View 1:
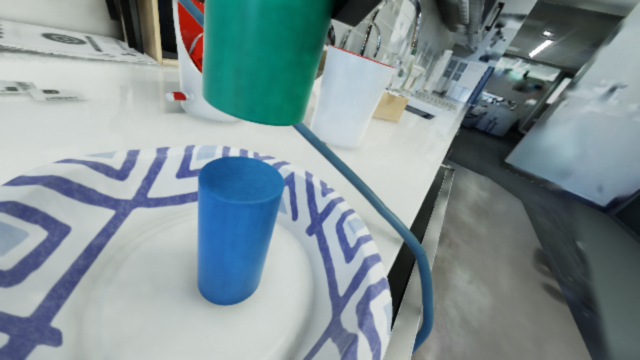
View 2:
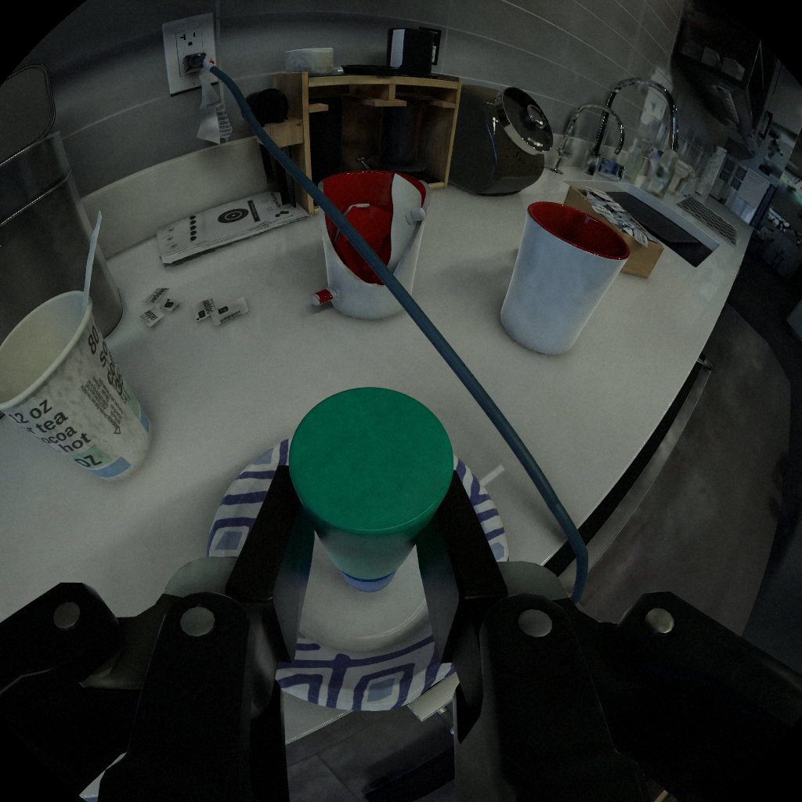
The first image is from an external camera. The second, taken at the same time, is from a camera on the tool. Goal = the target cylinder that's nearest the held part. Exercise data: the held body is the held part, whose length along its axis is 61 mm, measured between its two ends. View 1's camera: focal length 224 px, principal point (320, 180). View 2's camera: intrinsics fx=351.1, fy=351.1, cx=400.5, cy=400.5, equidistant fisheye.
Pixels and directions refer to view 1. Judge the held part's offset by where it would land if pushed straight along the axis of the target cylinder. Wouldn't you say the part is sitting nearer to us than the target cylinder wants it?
Yes
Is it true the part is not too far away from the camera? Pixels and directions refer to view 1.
Yes
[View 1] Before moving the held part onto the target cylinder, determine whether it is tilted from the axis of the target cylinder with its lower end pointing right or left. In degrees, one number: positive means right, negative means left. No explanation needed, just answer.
-0.8
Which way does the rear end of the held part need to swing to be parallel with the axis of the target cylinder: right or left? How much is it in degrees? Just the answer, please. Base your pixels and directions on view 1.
0.8 degrees left
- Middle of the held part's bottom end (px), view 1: (256, 106)
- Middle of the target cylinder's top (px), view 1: (244, 175)
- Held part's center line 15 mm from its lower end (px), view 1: (265, 49)
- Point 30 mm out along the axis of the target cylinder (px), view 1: (256, 90)
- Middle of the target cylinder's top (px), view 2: (367, 545)
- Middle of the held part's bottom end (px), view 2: (367, 537)
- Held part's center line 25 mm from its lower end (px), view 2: (368, 514)
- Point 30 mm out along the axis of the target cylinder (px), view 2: (367, 526)
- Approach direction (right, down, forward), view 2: [-0.08, 0.58, 0.81]
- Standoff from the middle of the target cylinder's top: 26.0 mm
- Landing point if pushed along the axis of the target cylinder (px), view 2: (368, 552)
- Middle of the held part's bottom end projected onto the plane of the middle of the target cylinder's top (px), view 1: (245, 179)
